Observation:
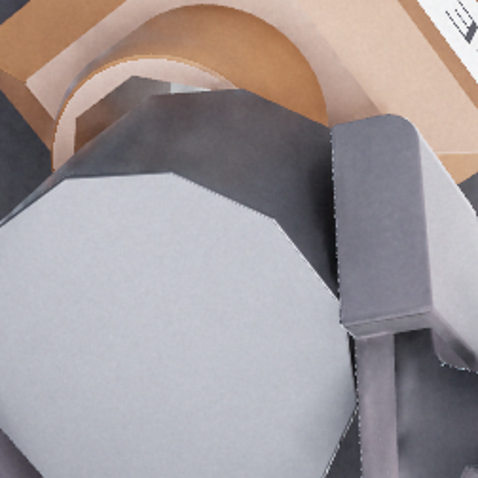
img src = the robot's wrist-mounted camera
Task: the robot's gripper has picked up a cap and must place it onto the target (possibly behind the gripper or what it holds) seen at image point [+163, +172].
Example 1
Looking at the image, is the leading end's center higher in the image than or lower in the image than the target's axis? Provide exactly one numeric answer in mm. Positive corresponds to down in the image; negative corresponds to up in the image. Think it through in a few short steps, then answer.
Leading end at (227, 255), target at (163, 172)
Gap along the axis ≈ 3.9 mm
Pushed straight on, it lands at (238, 240)
Its miss has a component of 62.8 px down in the image
Scale that way ≈ 9.28 px/mm
Offset = 62.8 / 9.28 = 6.8 mm
=> 6.8
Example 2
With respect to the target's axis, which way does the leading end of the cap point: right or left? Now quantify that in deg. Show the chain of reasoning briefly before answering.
Leading end at (227, 255)
20 mm back along its center line: (163, 351)
If it were straight, that would be at (163, 347)
The difference has a component of 0.5 px left
At about 11.25 px/mm, that's 0.5 / 11.25 = 0.0 mm
Its tail end leans asin(0.0 / 20) = 0° that way
=> 0 deg
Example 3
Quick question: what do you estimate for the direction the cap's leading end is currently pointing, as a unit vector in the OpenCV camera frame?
[0.20, -0.39, 0.90]
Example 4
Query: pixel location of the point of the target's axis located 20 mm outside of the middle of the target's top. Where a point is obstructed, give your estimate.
(91, 249)
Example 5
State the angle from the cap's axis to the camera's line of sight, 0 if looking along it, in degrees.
29 deg
